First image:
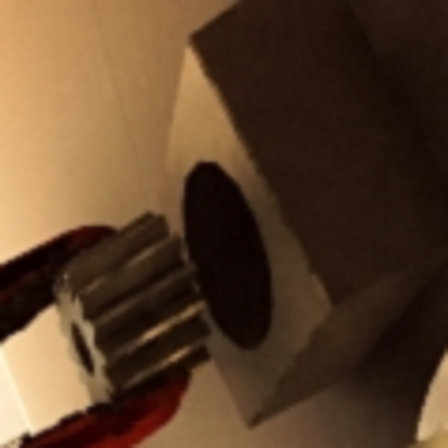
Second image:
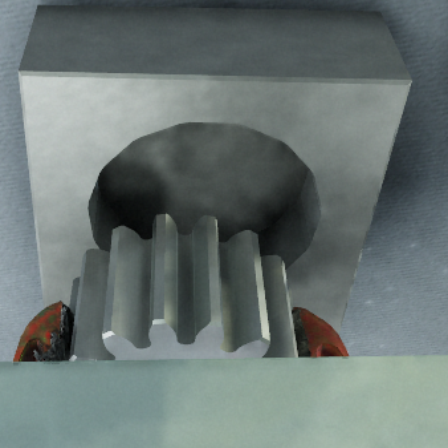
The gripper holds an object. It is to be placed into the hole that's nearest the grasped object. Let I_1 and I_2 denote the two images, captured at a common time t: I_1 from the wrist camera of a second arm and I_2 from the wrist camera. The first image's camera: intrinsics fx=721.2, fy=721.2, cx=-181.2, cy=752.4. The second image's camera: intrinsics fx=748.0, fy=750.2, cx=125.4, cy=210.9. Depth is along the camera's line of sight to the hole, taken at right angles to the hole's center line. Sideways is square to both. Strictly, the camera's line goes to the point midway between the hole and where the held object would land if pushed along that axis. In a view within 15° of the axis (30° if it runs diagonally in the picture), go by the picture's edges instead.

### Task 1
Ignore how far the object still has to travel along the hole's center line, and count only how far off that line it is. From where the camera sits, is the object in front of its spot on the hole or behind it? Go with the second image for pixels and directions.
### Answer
behind
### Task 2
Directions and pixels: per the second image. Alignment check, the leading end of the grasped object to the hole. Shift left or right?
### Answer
right
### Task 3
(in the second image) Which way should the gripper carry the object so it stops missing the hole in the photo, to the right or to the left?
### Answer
It should carry it to the right.
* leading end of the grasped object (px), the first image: (176, 294)
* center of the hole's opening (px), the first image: (224, 261)
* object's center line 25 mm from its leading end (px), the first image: (84, 348)
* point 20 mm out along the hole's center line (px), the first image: (144, 309)
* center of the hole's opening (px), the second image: (203, 217)
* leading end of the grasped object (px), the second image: (180, 291)
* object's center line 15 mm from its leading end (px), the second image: (180, 352)
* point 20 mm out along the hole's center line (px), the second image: (207, 294)
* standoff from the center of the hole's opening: 8 mm
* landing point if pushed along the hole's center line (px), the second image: (180, 261)
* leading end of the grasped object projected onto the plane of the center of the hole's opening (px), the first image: (208, 275)
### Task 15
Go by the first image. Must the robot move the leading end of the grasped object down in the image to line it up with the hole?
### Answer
no
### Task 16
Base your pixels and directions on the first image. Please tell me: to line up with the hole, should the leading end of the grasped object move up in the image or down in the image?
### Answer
up
